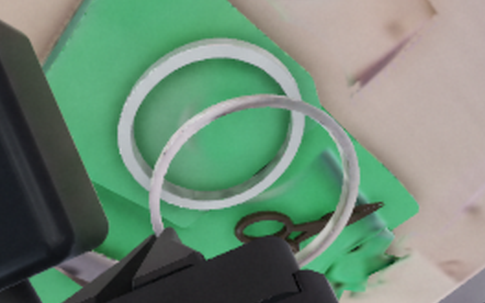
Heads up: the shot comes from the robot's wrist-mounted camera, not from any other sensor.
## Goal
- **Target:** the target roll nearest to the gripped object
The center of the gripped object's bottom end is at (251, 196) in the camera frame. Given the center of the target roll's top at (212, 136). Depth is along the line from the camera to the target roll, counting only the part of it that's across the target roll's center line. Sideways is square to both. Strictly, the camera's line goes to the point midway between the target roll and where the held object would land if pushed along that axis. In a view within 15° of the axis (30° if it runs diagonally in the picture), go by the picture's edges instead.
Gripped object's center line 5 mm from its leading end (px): (253, 201)
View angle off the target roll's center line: 31 degrees
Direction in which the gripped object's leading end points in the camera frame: [-0.05, -0.42, 0.90]
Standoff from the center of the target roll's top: 39.0 mm
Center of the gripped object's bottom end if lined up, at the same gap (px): (232, 183)

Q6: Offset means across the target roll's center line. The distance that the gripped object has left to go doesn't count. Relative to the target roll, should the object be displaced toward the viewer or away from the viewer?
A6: Toward the viewer

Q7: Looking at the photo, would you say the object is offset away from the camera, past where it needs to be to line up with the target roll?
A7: Yes

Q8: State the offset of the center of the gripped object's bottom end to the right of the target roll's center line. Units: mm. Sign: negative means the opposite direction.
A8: +4.8

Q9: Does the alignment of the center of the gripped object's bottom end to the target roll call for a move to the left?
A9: Yes

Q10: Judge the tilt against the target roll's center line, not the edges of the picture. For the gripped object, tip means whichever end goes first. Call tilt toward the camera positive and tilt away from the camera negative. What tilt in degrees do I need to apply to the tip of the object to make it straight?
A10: +10°
